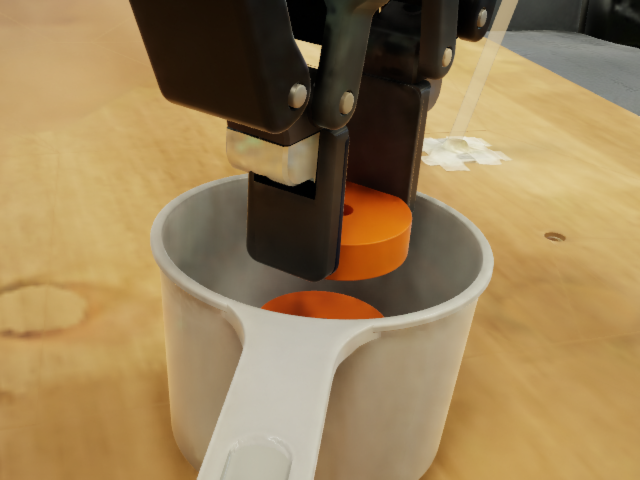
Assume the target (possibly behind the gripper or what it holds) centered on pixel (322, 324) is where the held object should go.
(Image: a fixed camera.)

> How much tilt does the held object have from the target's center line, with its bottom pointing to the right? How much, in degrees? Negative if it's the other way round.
0.5
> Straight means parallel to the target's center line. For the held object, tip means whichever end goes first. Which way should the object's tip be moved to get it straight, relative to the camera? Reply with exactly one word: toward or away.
toward
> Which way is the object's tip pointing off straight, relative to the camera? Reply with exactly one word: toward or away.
away
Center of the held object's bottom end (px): (336, 244)
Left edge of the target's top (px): (253, 317)
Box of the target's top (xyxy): [253, 290, 390, 363]
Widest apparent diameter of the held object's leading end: 143 px
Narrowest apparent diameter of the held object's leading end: 68 px
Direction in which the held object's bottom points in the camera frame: [-0.07, 0.88, 0.47]
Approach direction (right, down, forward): [-0.08, 0.89, 0.44]
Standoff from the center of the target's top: 24.6 mm
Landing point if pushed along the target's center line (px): (328, 327)
